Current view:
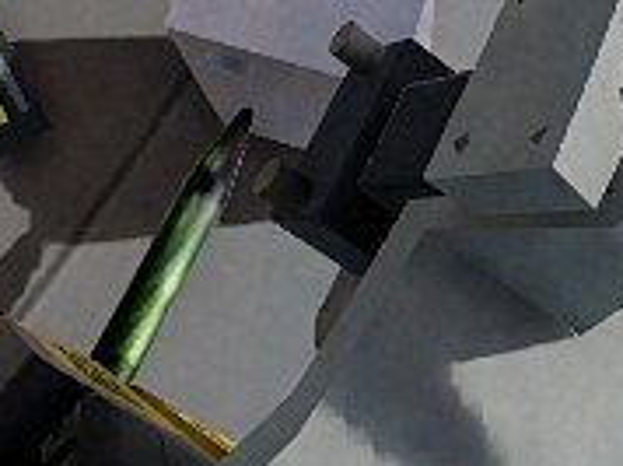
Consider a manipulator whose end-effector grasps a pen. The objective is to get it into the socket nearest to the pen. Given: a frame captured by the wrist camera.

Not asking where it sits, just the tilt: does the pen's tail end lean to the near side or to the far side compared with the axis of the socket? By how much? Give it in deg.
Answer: near side, 9.3°
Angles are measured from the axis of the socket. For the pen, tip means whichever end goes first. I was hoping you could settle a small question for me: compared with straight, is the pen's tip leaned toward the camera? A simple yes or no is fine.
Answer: No
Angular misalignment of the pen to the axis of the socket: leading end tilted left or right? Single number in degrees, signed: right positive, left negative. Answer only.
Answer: 7.1
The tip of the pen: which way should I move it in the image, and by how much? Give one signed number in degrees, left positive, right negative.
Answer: 7.1°
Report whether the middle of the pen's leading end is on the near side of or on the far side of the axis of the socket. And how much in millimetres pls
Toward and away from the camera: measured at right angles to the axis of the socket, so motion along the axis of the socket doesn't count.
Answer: Unclear from this view: probably between 5 mm to the near side and 7 mm to the far side. I'd look again from closer, or from another side.
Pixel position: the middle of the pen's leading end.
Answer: (250, 106)
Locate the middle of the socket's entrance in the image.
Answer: (229, 63)
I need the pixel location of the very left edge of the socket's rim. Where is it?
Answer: (204, 54)
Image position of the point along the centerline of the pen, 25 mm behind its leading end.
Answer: (196, 208)
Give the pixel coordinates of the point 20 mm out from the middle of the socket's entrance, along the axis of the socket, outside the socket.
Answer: (196, 152)
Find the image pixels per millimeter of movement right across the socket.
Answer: 4.8
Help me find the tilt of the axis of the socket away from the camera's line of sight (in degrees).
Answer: 74.9°
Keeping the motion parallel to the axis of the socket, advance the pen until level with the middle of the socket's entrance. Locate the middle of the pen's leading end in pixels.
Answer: (260, 79)
